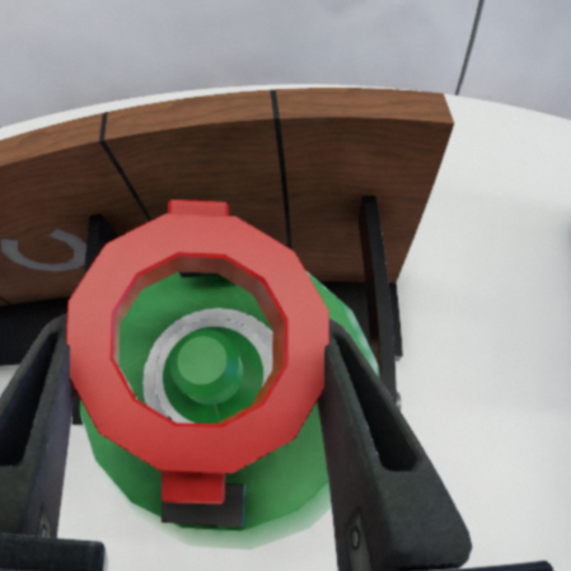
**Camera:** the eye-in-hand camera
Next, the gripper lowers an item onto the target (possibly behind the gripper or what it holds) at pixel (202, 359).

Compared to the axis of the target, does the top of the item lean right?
yes

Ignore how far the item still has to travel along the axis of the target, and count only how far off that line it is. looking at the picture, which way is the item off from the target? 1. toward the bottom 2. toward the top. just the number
2

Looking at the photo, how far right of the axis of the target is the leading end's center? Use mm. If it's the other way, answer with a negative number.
+0.5

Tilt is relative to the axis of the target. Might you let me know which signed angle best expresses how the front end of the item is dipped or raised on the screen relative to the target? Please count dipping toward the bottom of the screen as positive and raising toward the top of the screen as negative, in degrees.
-9°
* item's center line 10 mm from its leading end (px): (199, 340)
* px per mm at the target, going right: 3.5
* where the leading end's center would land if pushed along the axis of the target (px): (204, 357)
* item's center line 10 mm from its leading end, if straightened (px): (188, 334)
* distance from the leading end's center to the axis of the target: 0.8 mm
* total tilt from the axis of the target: 18°
